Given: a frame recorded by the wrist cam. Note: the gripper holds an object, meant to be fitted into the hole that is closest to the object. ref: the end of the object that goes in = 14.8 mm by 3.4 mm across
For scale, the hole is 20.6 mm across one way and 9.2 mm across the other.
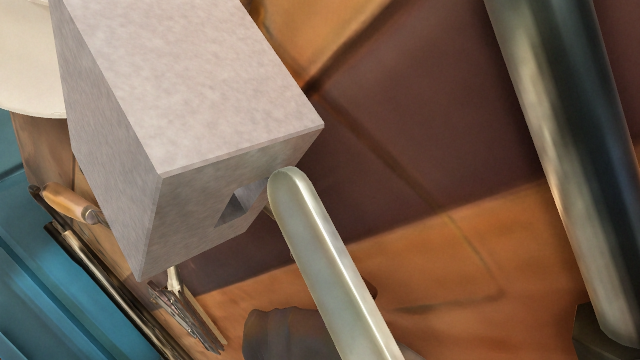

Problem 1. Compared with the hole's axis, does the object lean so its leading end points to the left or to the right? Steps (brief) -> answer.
Leading end at [277, 171]
30 mm back along its center line: [346, 308]
If it were straight, that would be at [360, 301]
The difference has a component of 15.4 px to the left
At about 5.34 px/mm, that's 15.4 / 5.34 = 2.9 mm
Its tail end leans asin(2.9 / 30) = 6° that way, so its leading end points to the right
=> Right
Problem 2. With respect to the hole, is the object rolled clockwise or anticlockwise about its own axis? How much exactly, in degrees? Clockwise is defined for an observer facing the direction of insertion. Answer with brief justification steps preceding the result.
Across its leading end, its midline runs from [270, 173] to [284, 169]
Matched to the hole, that would run from [270, 173] to [284, 169]
So it's rolled about 0°
=> 0°
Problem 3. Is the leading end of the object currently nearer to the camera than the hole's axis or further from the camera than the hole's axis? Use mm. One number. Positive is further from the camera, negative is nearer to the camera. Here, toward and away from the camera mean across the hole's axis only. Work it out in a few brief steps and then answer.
Leading end at [277, 171], hole at [241, 203]
Gap along the axis ≈ 0.7 mm
Pushed straight in, it lands at [275, 168]
Its miss has a component of 12.3 px nearer to the camera
Scale that way ≈ 1.3 px/mm
Offset = 12.3 / 1.3 = 9.5 mm
=> -9.5
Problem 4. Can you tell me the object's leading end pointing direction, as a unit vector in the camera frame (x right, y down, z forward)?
[-0.46, -0.87, 0.18]
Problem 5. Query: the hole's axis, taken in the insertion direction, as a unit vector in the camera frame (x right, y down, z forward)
[-0.54, -0.82, 0.21]
